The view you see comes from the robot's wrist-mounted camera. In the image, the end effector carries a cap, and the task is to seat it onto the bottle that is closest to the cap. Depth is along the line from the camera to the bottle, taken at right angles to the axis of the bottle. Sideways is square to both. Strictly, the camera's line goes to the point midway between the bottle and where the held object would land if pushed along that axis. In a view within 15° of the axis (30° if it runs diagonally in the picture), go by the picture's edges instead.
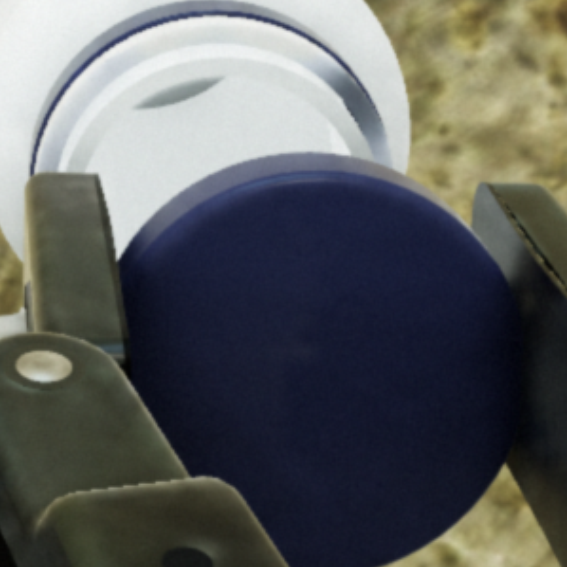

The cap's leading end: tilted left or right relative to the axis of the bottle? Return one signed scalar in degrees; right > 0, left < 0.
-1
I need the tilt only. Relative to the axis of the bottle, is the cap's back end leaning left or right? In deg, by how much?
Right, 1 deg
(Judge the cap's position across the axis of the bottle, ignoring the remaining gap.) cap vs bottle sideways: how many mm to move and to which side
2.6 mm, left
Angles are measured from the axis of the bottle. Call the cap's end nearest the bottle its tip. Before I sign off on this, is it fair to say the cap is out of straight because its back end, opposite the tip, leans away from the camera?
No
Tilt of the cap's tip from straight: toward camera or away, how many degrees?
Away, 2°
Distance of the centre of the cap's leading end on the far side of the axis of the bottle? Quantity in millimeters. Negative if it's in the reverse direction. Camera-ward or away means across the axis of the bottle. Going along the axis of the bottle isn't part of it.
+7.7
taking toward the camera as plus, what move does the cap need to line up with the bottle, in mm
+7.7 mm
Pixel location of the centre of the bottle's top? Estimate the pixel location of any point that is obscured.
[220, 212]
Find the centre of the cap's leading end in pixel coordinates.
[300, 352]
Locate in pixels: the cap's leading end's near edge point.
[231, 163]
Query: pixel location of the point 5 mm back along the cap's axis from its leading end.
[311, 376]
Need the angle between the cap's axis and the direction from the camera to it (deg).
26 deg
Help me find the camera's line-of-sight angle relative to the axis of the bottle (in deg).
24 deg
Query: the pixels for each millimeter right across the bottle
9.8
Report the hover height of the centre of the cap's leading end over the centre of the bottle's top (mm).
18.1 mm
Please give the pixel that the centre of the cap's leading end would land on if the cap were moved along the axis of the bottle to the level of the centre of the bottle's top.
[268, 269]
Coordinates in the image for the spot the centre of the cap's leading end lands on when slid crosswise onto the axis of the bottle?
[247, 289]
